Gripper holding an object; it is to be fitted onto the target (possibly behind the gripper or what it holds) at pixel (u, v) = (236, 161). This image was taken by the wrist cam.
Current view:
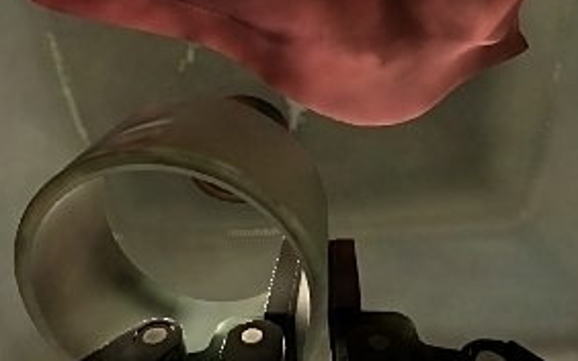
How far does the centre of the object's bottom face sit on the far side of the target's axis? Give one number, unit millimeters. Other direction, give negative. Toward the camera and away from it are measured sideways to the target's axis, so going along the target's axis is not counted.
-0.1
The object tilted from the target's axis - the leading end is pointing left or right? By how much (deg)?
4° right
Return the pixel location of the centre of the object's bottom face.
[208, 215]
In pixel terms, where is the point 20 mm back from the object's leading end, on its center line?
[193, 247]
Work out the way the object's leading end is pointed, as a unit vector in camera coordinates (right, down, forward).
[0.08, -0.44, 0.90]
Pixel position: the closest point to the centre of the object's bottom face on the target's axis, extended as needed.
[222, 219]
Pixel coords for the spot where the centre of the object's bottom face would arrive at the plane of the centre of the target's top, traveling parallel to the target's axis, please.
[225, 157]
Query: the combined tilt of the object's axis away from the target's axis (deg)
4
